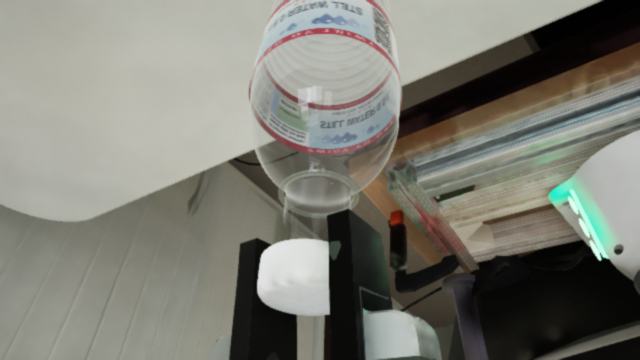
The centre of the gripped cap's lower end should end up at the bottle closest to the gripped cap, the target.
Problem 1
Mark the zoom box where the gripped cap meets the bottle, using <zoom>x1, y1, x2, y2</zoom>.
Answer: <zoom>200, 110, 380, 290</zoom>
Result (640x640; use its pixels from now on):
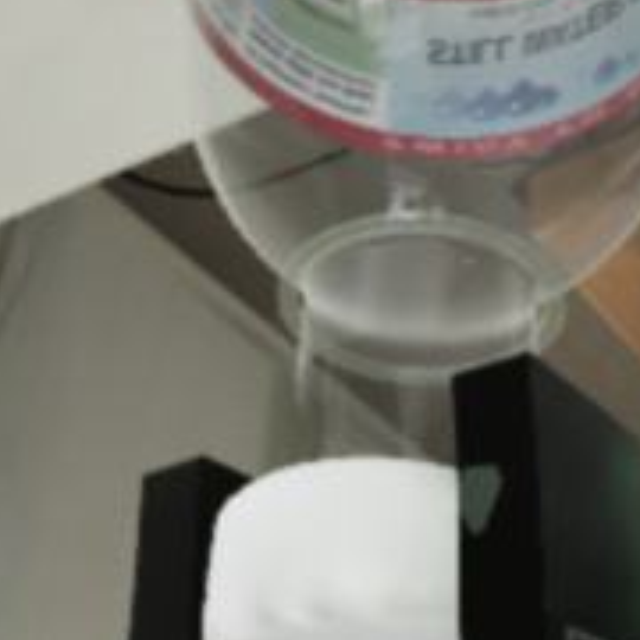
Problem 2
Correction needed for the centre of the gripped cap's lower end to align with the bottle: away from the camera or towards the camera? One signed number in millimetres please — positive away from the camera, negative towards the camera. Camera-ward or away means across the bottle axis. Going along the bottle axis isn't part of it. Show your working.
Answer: Leading end at (386, 540), bottle at (417, 399)
Gap along the axis ≈ 15.1 mm
Pushed straight on, it lands at (396, 387)
Its miss has a component of 10.6 px towards the camera
Scale that way ≈ 5.75 px/mm
Offset = 10.6 / 5.75 = 1.8 mm
So: +1.8
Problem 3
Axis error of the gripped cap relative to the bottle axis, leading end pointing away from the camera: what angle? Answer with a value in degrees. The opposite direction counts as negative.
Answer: +1
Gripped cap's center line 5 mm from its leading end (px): (382, 597)
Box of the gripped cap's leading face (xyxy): [217, 454, 555, 611]
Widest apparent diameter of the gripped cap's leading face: 339 px
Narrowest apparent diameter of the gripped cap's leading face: 156 px
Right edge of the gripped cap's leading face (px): (555, 551)
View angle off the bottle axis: 59°
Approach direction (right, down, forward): [0.04, -0.79, 0.61]
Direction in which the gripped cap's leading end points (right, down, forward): [0.05, -0.77, 0.63]
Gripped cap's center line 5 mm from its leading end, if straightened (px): (383, 597)
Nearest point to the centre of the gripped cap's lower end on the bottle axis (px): (409, 551)
